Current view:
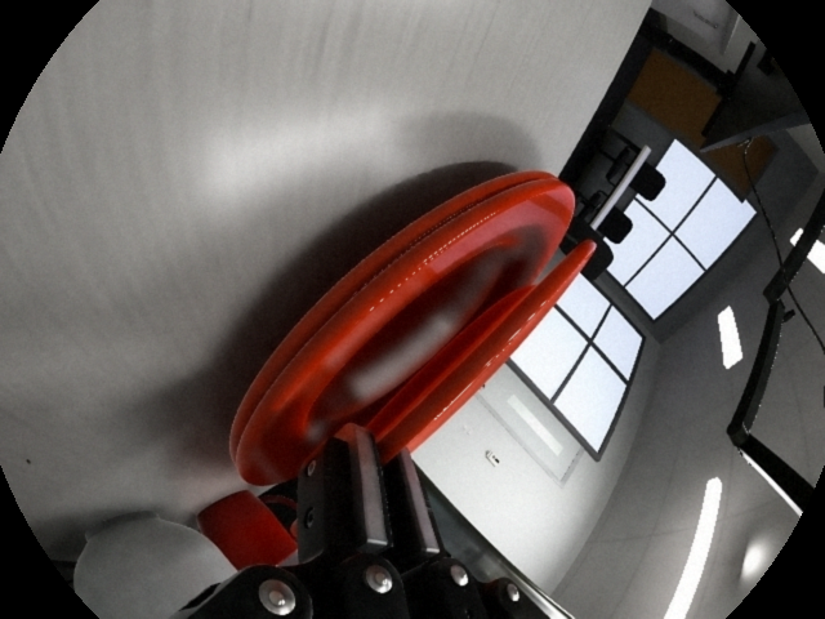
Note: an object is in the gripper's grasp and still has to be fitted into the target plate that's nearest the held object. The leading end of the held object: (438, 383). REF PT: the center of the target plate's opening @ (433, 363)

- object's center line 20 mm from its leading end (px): (459, 404)
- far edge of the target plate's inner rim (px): (443, 377)
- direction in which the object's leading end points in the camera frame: [-0.67, -0.65, 0.34]
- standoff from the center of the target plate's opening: 1.08 cm
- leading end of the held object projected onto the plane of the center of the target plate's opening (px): (428, 371)
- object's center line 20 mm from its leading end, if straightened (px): (458, 405)
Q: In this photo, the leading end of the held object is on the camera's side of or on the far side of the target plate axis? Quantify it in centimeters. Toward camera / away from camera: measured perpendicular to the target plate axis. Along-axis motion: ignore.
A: Hard to tell from this view: probably between 0.40 cm to the camera's side and 1.90 cm to the far side. I'd look again from closer, or from another side.
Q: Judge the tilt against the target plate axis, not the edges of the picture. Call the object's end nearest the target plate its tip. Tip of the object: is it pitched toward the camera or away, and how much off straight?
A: Away, 2°
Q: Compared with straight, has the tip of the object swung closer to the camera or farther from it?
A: farther
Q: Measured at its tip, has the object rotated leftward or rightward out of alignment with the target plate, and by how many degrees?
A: Leftward, 3°
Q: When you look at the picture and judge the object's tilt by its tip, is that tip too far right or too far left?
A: The tip is too far left.
